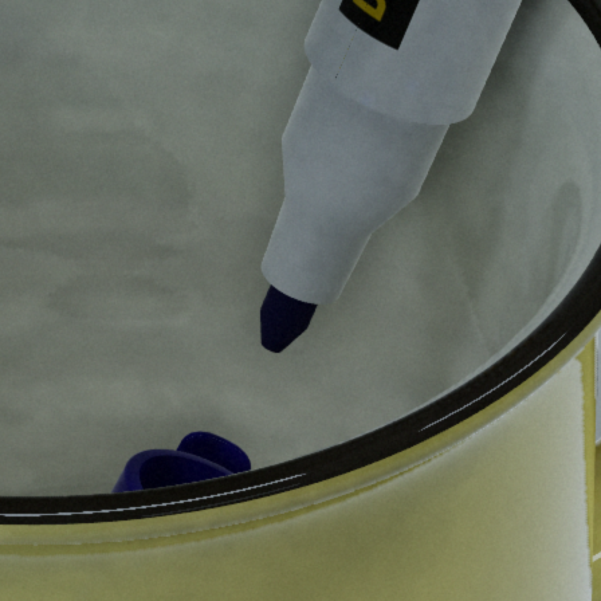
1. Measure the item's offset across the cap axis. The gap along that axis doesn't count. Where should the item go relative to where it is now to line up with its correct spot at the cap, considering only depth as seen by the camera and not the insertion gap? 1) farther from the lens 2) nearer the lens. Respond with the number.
2
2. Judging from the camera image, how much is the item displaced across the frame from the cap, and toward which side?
1.7 mm toward the left
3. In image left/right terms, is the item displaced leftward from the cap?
Yes
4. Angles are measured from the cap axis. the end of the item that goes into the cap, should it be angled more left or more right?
left
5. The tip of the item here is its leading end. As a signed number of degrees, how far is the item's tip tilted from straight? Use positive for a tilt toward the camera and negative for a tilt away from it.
-4°
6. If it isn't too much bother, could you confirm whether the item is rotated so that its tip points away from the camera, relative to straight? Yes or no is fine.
Yes
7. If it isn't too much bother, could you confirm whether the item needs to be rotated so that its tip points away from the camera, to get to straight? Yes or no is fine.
No
